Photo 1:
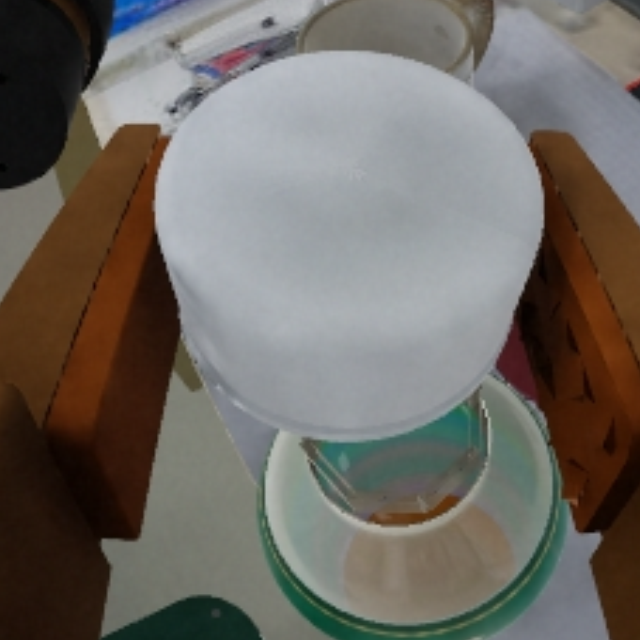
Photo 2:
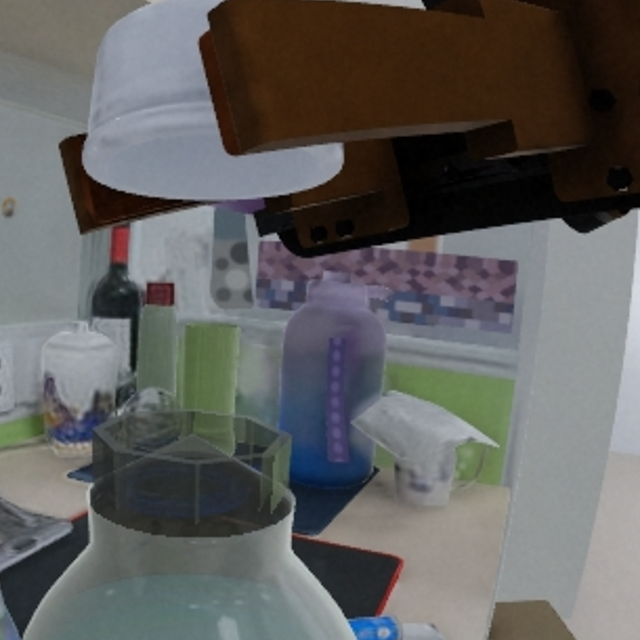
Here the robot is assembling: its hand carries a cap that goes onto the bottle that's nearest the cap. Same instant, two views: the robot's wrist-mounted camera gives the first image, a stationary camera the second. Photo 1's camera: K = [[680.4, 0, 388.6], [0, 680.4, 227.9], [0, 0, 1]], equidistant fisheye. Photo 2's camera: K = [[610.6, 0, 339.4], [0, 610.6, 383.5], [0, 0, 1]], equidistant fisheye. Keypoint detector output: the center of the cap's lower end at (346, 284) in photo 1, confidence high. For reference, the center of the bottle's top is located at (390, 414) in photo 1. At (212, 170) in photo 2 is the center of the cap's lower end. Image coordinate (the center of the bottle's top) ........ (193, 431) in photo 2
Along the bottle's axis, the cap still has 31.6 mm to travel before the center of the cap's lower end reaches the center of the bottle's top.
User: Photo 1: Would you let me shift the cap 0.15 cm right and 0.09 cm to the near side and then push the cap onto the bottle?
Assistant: Not yet. Tilt the cap's top 8° left and 2° to the far side, pivoting on its bottom. Then make that move, and guide it straight on.
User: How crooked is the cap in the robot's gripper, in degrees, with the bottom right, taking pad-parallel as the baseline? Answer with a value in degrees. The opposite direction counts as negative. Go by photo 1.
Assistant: 0
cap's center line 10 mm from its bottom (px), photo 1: (348, 218)
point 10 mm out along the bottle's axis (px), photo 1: (384, 384)
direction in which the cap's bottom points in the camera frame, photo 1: [-0.07, 0.59, 0.80]
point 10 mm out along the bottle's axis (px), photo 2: (196, 351)
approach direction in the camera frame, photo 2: [-0.09, 0.98, 0.17]
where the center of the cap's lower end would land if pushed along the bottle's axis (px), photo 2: (195, 435)
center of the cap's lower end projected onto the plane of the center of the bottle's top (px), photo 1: (378, 411)
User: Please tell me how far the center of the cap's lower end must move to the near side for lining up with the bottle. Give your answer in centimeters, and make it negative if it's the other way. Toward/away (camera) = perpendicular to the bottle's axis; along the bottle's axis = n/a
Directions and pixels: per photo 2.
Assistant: -0.17
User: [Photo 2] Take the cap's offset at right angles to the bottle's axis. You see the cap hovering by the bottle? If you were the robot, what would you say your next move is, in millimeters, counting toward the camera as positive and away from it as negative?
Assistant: -1.7 mm
